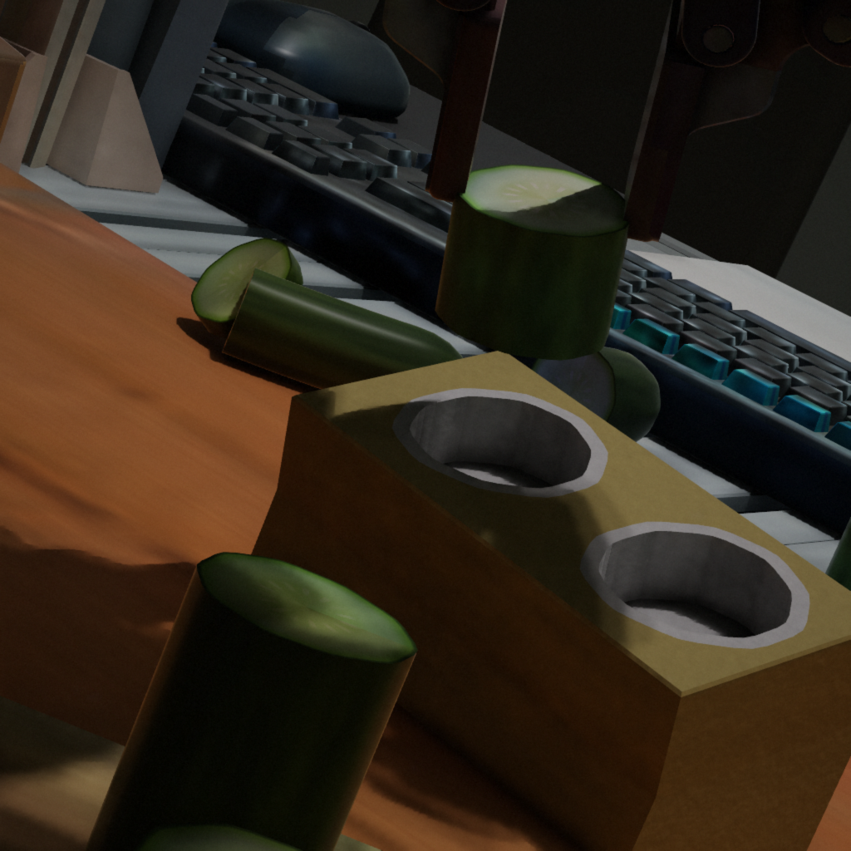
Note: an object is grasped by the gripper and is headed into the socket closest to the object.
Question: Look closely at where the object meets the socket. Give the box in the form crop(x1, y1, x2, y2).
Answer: crop(270, 150, 740, 620)
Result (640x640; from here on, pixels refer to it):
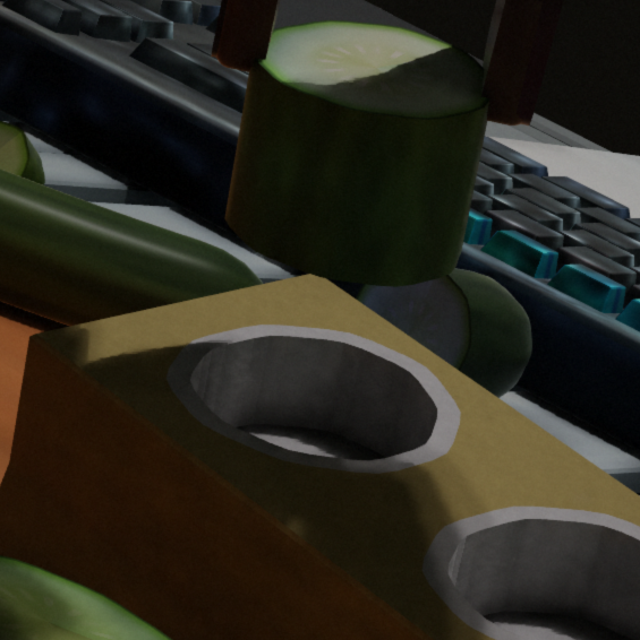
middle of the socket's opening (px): x=316, y=395
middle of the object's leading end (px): x=345, y=231
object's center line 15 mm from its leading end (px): x=365, y=124
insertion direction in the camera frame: [-0.16, 0.87, 0.47]
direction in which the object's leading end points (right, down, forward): [-0.15, 0.88, 0.45]
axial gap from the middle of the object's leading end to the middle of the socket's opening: 22.7 mm
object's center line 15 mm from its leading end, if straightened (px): x=367, y=125
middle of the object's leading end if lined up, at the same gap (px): x=348, y=241
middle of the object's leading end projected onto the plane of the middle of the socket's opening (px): x=314, y=385

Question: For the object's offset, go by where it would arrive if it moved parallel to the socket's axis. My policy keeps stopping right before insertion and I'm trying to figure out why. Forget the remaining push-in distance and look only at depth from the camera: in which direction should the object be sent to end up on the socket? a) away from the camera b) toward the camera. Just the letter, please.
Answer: b

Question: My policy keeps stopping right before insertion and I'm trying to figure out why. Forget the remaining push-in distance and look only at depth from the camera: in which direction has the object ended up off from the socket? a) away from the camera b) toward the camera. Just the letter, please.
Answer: a

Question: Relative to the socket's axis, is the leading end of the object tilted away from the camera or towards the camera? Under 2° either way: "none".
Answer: none

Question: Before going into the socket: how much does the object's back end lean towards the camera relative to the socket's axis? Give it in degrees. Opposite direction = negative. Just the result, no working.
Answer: -1

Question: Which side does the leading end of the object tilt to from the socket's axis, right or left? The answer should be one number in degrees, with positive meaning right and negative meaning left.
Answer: 1

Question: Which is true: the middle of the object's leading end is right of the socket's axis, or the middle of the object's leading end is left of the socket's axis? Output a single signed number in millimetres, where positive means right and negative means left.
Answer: -0.5
